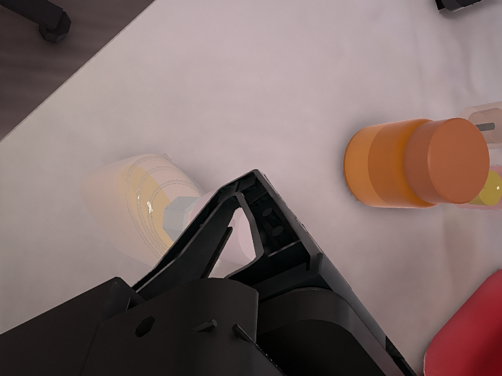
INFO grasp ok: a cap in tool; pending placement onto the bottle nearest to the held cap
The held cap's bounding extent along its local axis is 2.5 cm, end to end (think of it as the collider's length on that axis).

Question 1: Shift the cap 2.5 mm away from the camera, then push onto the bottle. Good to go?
Not yet. That move goes the wrong way. Tilt the cap's rear end 10.1° towards the camera, pivoting on its leading end. Move the cap 2.5 mm towards the camera. Then guide it straight on.
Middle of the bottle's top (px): (206, 222)
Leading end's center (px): (219, 223)
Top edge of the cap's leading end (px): (223, 189)
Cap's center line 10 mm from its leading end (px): (238, 226)
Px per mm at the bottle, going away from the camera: 3.0
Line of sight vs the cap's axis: 34.3°
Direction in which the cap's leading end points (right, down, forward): [-0.61, -0.02, 0.80]
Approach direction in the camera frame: [-0.46, 0.01, 0.89]
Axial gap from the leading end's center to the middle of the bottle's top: 4.2 mm
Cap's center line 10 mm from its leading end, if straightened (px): (233, 225)
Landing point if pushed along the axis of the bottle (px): (213, 223)
